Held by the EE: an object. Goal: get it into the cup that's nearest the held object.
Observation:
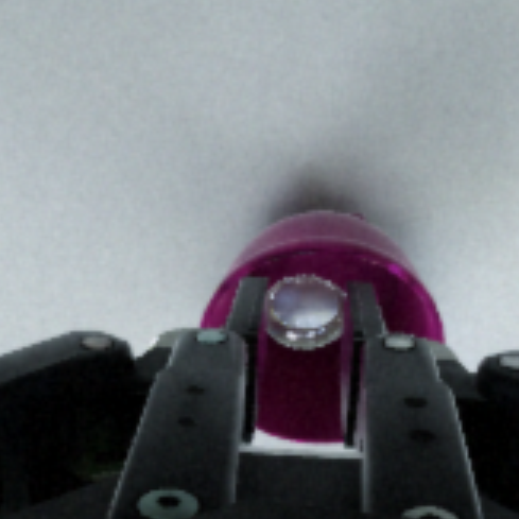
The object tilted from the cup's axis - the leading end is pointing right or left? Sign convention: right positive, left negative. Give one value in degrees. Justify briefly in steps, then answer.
Leading end at (305, 304)
10 mm back along its center line: (304, 336)
If it were straight, that would be at (303, 330)
The difference has a component of 0.4 px right
At about 4.81 px/mm, that's 0.4 / 4.81 = 0.1 mm
Its tail end leans asin(0.1 / 10) = 1° that way, so its leading end points left
=> -1
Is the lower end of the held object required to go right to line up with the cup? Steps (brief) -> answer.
Leading end at (305, 304), cup at (320, 354)
Gap along the axis ≈ 4.2 mm
Pushed straight in, it lands at (306, 294)
Its miss has a component of 17.2 px left
Scale that way ≈ 4.39 px/mm
Offset = 17.2 / 4.39 = 3.9 mm
=> yes
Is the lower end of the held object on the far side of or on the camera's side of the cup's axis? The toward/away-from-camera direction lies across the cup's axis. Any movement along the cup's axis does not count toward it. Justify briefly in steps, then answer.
Leading end at (305, 304), cup at (320, 354)
Gap along the axis ≈ 4.2 mm
Pushed straight in, it lands at (306, 294)
Its miss has a component of 60.1 px towards the camera
Scale that way ≈ 3.61 px/mm
Offset = 60.1 / 3.61 = 16.6 mm
=> camera's side
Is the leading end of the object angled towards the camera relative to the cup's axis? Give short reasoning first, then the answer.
If it were straight, the object would be seen about 33° from end-on
It's seen about 42° from end-on
Its tail end leans 42 - 33 = 9° away from the camera, so its leading end points towards the camera
=> yes
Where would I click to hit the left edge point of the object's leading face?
(262, 303)
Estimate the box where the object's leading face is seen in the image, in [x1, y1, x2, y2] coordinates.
[263, 271, 348, 335]
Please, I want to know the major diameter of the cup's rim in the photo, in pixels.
232 px
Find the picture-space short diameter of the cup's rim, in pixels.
186 px
